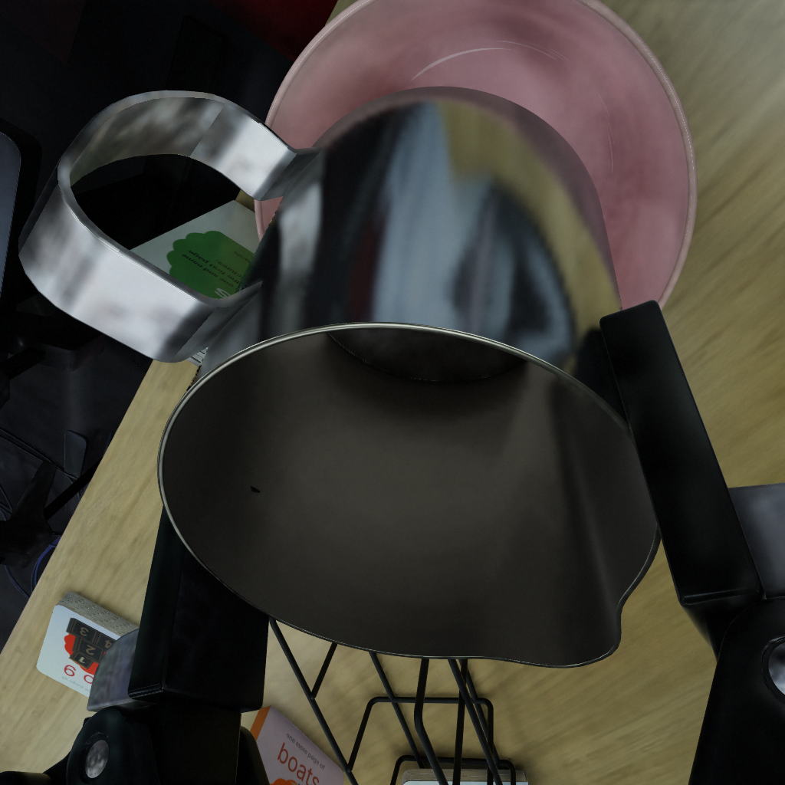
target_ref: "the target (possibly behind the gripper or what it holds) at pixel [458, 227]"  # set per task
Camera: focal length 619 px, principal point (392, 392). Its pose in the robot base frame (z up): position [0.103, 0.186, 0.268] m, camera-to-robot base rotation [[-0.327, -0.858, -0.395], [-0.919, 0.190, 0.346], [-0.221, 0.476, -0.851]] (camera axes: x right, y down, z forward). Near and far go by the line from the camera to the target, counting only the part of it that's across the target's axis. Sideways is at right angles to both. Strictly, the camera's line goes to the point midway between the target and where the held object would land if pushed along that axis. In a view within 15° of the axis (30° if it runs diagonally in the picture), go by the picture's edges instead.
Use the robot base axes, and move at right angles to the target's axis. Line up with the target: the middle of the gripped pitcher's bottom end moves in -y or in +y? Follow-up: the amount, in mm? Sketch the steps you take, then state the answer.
Move right ≈ 0.8 mm, along [-0.71, -0.71, 0.00]
Move away from the camera ≈ 0.1 mm, along [-0.71, 0.71, 0.00]
y: 0.8 × -0.71 + 0.1 × 0.71 = -0.5 mm
So: -y, 0.5 mm

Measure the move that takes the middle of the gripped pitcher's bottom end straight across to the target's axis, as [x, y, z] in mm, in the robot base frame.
[-0.7, -0.5, 0.0]

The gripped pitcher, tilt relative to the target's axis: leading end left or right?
left

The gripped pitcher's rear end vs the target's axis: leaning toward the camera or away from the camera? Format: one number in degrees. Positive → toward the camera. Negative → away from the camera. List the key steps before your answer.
Leading end at (438, 258)
50 mm back along its center line: (420, 384)
If it were straight, that would be at (393, 341)
The difference has a component of 27.2 px away from the camera
At about 4.93 px/mm, that's 27.2 / 4.93 = 5.5 mm
Its rear end leans asin(5.5 / 50) = 6° that way, so its leading end points toward the camera
So: -6

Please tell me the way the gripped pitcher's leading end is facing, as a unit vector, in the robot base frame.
[0.19, 0.04, -0.98]
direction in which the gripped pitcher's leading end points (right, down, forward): [0.12, -0.63, 0.77]
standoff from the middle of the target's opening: 31.9 mm
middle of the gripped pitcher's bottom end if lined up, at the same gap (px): (441, 260)
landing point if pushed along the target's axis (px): (455, 225)
